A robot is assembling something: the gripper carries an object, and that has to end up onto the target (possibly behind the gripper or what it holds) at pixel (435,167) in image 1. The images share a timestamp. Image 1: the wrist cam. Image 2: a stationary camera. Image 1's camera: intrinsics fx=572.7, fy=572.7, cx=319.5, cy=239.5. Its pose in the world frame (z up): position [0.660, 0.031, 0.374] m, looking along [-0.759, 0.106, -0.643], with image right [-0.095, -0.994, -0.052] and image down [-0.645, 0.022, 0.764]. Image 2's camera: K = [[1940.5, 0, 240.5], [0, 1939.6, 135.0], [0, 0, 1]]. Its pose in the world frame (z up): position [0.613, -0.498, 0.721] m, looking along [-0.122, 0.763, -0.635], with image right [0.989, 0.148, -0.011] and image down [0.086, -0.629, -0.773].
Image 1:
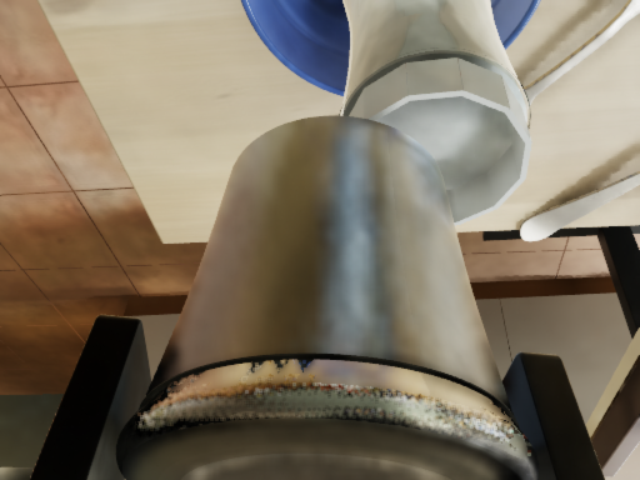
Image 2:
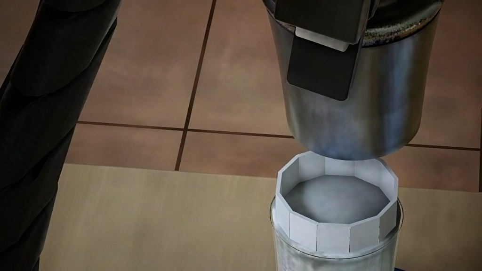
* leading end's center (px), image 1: (335, 199)
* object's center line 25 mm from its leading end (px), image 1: (332, 293)
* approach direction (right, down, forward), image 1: [0.05, -0.76, 0.64]
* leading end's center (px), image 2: (353, 117)
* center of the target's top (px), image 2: (337, 185)
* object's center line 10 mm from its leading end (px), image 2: (353, 96)
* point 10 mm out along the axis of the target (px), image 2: (337, 164)
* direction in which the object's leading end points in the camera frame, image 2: [0.04, 0.77, 0.63]
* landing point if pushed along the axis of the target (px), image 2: (352, 145)
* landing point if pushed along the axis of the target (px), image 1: (337, 161)
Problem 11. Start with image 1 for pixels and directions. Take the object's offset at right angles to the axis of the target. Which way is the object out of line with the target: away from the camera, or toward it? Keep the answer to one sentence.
It is out of line toward the camera.
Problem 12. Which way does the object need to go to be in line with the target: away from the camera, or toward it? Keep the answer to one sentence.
It needs to go away from the camera.
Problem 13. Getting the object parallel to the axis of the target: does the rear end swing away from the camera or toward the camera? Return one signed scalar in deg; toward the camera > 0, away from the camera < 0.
1.5
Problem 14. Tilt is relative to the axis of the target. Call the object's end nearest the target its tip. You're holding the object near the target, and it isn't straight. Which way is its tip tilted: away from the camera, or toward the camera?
toward
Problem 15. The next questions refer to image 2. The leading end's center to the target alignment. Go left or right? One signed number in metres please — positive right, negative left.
-0.0051
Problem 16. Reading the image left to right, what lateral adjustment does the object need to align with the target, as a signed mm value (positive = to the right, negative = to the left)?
-5.1 mm
